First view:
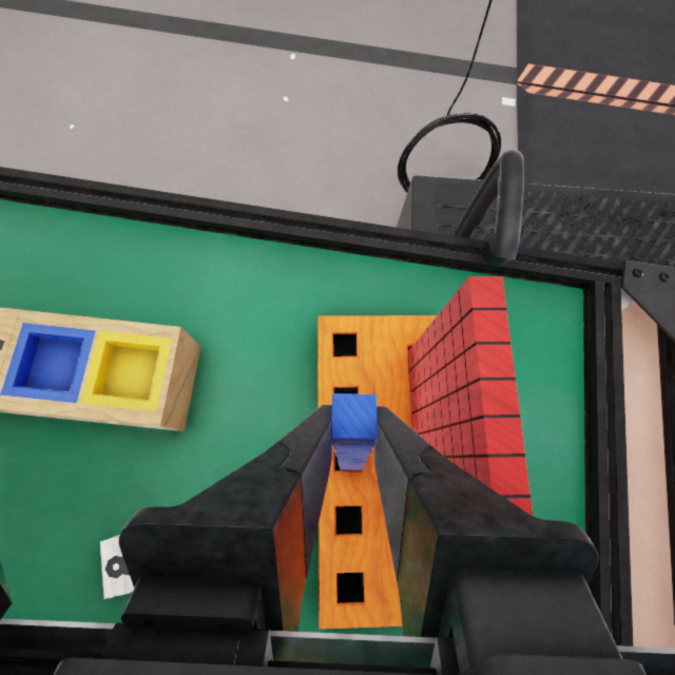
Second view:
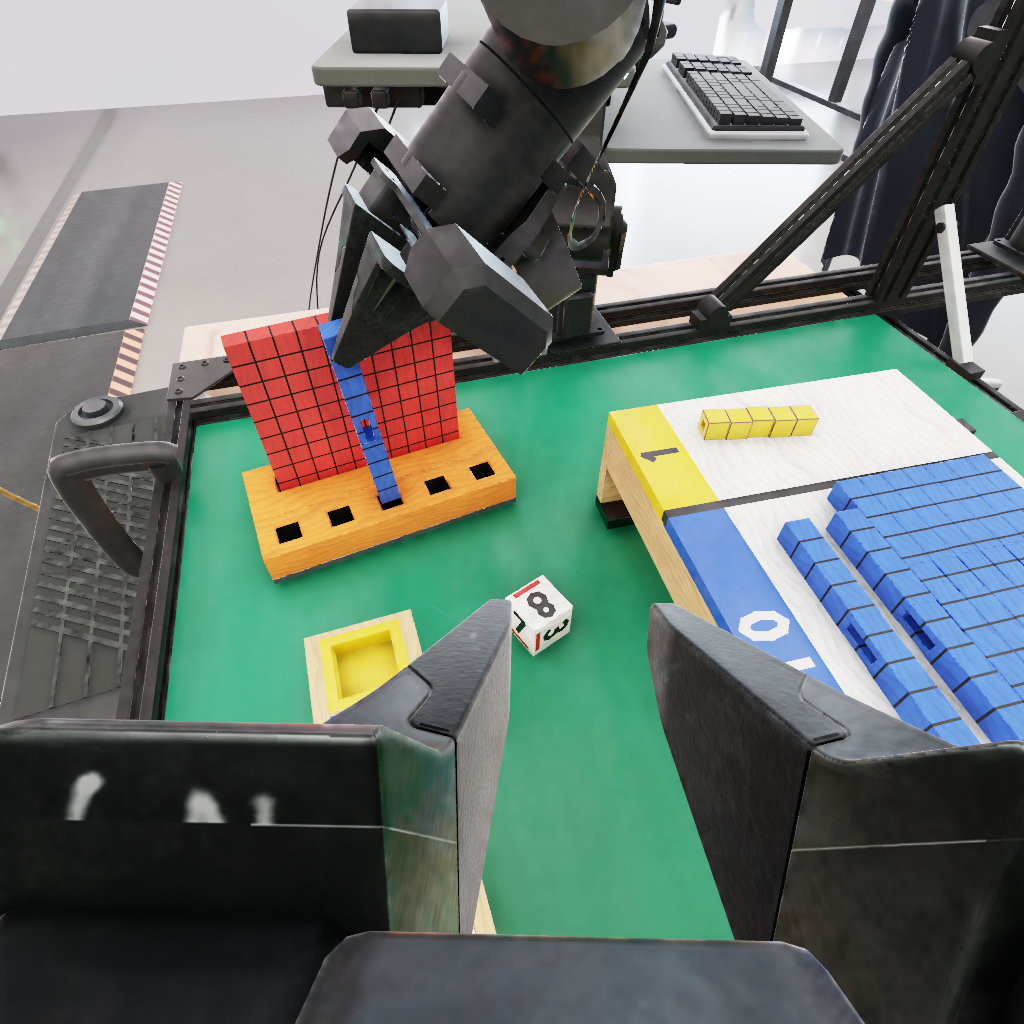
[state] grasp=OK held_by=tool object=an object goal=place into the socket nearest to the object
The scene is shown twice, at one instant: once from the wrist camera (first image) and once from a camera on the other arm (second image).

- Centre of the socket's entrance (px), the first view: (347, 457)
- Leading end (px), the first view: (351, 458)
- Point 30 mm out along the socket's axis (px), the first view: (351, 457)
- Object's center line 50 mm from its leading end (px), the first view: (352, 448)
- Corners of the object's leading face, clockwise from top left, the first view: (340, 446), (362, 446), (362, 470), (339, 469)
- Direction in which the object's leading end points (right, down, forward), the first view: [0.02, 0.35, 0.94]
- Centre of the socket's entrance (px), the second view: (390, 499)
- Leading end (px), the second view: (388, 494)
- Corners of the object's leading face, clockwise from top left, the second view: (376, 490), (395, 484), (401, 497), (382, 504)
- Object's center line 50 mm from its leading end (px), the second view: (372, 445)
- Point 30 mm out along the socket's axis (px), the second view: (383, 468)
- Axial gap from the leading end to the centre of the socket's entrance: 3.3 mm
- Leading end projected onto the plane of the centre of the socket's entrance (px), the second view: (389, 497)
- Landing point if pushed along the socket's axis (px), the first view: (351, 458)
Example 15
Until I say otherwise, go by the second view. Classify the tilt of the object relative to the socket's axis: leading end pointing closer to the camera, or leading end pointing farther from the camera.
Farther
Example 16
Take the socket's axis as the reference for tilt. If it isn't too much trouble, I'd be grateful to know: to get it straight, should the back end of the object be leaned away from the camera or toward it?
Away
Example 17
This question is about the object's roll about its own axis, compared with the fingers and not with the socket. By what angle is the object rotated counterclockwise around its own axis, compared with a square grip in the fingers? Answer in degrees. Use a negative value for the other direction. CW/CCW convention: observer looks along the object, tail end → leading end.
0
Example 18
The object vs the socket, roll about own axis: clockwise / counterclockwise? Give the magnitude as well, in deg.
Clockwise, 2 degrees
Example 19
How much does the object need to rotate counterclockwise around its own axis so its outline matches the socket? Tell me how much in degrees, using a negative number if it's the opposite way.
2
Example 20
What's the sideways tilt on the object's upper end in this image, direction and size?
Left, 4°
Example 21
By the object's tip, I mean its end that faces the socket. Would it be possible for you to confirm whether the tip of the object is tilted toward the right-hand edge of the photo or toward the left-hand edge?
It is tilted toward the right-hand edge.
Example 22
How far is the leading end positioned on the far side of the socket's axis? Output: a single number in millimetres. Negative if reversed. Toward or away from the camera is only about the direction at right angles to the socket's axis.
2.1
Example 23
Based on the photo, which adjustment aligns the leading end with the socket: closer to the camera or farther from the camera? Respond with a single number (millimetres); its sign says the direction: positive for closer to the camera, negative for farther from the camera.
2.1
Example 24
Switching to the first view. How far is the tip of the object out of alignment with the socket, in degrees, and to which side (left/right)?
4 degrees, right
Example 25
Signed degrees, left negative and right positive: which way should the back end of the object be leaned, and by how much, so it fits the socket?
+4°
